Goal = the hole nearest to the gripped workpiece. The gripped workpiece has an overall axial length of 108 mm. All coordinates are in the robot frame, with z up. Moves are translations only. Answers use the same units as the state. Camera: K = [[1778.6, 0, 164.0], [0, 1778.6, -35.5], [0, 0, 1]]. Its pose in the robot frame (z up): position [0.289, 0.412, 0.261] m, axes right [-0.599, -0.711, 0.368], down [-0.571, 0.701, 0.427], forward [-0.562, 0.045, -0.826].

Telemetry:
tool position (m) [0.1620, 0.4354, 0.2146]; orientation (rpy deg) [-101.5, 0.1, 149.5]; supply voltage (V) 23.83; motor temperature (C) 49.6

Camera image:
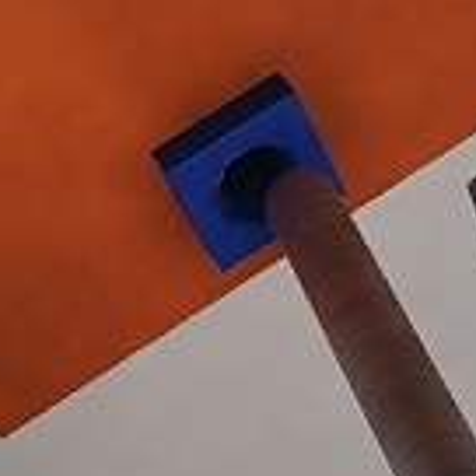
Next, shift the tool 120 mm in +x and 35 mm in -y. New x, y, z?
[0.2820, 0.4004, 0.2146]

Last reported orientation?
[-101.5, 0.1, 149.5]
